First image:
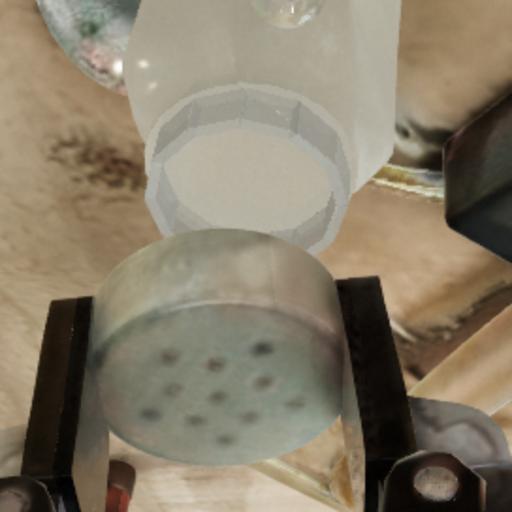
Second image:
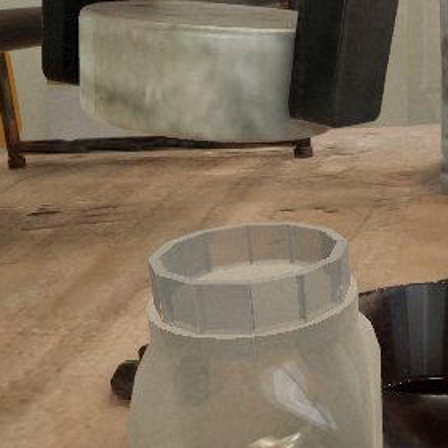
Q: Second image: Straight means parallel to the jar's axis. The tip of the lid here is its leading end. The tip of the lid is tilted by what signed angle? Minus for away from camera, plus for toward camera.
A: -3°
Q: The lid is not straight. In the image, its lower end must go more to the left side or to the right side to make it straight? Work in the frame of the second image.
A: right
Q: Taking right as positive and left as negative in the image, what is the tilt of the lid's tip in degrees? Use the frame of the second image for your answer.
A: -9°
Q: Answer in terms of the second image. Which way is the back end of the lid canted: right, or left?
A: It's canted right.
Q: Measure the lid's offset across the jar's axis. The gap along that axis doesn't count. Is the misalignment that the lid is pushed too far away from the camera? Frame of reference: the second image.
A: No
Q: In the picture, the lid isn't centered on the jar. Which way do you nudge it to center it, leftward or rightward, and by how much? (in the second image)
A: Rightward, 3.9 mm
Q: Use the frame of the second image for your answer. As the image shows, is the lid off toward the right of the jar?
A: No
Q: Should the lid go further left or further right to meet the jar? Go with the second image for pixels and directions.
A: right
